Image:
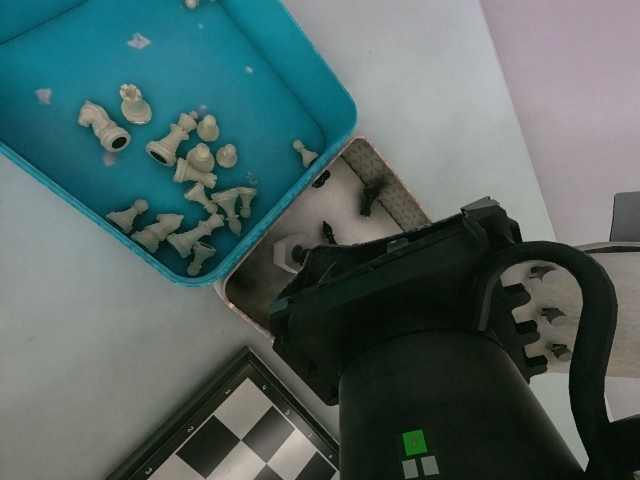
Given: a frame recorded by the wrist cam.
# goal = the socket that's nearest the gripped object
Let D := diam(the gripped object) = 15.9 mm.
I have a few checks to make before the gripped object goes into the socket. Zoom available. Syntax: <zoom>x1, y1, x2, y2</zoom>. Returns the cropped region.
<zoom>250, 200, 350, 300</zoom>
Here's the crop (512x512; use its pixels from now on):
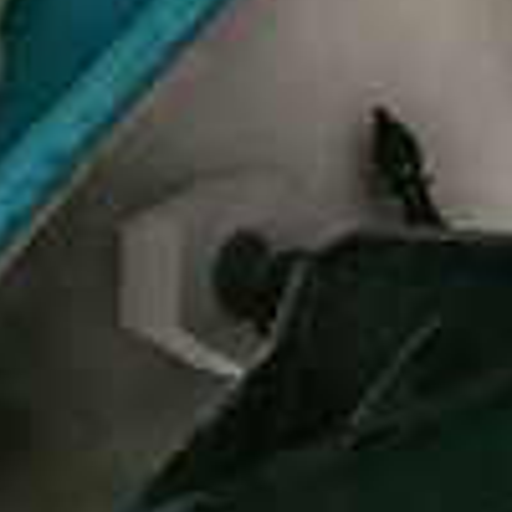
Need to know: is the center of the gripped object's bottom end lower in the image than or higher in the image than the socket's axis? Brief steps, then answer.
Leading end at (291, 299), socket at (263, 277)
Gap along the axis ≈ 0.7 mm
Pushed straight in, it lands at (289, 299)
Its miss has a component of 20.4 px toward the bottom of the picture
Scale that way ≈ 6.42 px/mm
Offset = 20.4 / 6.42 = 3.2 mm
Answer: Lower
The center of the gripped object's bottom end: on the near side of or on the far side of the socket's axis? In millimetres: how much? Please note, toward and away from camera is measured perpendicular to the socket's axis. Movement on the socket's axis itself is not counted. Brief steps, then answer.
Leading end at (291, 299), socket at (263, 277)
Gap along the axis ≈ 0.7 mm
Pushed straight in, it lands at (289, 299)
Its miss has a component of 27.2 px to the far side
Scale that way ≈ 5.9 px/mm
Offset = 27.2 / 5.9 = 4.6 mm
Answer: 4.6 mm to the far side
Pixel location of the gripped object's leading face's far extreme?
(335, 301)
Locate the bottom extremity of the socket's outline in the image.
(260, 331)
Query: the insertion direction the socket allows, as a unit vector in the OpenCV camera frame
[-0.45, 0.03, 0.89]
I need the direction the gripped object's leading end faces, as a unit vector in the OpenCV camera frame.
[-0.50, 0.04, 0.86]
